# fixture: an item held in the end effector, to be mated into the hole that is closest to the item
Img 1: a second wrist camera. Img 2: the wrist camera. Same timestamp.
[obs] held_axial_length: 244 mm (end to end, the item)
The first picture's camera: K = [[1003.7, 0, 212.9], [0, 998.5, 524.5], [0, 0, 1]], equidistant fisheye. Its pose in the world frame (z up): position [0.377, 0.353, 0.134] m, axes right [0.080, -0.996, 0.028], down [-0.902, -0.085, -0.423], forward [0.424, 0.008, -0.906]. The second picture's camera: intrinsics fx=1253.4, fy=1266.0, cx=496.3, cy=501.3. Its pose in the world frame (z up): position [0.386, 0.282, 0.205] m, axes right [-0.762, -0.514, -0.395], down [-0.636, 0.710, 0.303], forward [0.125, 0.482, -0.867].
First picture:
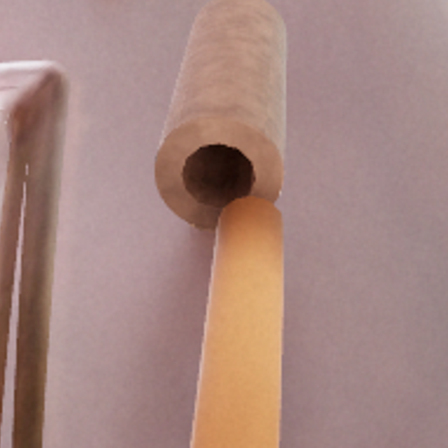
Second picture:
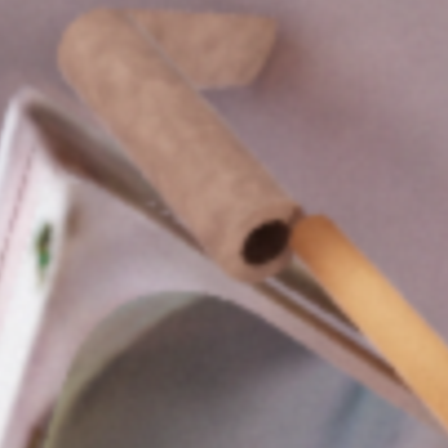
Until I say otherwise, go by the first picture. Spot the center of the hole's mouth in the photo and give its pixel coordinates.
(218, 176)

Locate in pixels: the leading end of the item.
(251, 219)

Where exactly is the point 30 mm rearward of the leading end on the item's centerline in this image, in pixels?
(238, 395)

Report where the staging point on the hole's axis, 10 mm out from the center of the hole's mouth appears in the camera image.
(212, 220)

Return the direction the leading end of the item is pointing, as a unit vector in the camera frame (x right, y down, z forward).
[0.07, -0.74, 0.67]

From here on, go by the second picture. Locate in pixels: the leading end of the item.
(306, 230)

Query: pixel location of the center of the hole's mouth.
(265, 243)

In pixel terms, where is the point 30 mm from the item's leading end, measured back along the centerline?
(435, 374)

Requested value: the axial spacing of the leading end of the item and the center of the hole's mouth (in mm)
1.7 mm

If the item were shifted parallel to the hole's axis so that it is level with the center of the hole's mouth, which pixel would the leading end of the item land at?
(300, 222)

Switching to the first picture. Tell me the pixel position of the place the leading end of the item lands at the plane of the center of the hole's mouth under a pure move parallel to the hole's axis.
(252, 211)

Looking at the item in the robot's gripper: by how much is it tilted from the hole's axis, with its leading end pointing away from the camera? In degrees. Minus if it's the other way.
-1

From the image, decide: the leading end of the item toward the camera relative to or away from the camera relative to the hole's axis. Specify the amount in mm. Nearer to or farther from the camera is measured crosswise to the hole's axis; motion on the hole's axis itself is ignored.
away, 4.0 mm

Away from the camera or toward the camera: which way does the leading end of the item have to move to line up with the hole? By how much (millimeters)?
toward, 4.0 mm
